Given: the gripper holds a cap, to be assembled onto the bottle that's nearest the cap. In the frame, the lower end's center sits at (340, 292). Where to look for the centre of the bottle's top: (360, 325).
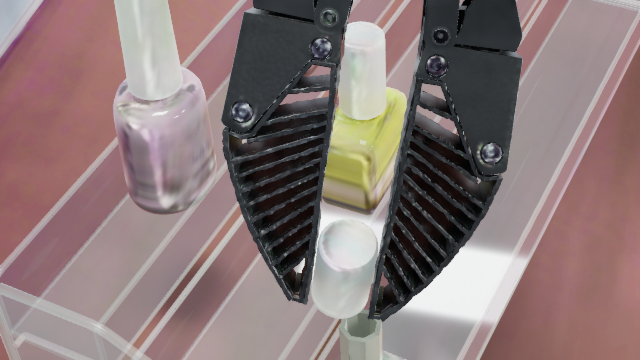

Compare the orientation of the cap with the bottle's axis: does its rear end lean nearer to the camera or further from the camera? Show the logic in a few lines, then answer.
If it were straight, the cap would be seen about 40° from end-on
It's seen about 25° from end-on
Its rear end leans 40 - 25 = 15° nearer to the camera, so its lower end points further from the camera
Answer: Nearer

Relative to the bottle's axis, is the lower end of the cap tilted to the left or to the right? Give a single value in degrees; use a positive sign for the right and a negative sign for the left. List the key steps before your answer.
Lower end at (340, 292)
30 mm back along its center line: (348, 243)
If it were straight, that would be at (336, 218)
The difference has a component of 11.3 px to the right
At about 3.83 px/mm, that's 11.3 / 3.83 = 3.0 mm
Its rear end leans asin(3.0 / 30) = 6° that way, so its lower end points to the left
Answer: -6

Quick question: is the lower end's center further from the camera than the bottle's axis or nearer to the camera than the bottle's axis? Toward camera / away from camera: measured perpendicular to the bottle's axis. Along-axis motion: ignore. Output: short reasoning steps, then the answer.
Lower end at (340, 292), bottle at (360, 325)
Gap along the axis ≈ 8.3 mm
Pushed straight on, it lands at (340, 310)
Its miss has a component of 15.0 px further from the camera
Scale that way ≈ 2.75 px/mm
Offset = 15.0 / 2.75 = 5.5 mm
Answer: Further
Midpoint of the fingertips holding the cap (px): (339, 299)
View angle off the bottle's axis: 39°
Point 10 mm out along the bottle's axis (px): (359, 302)
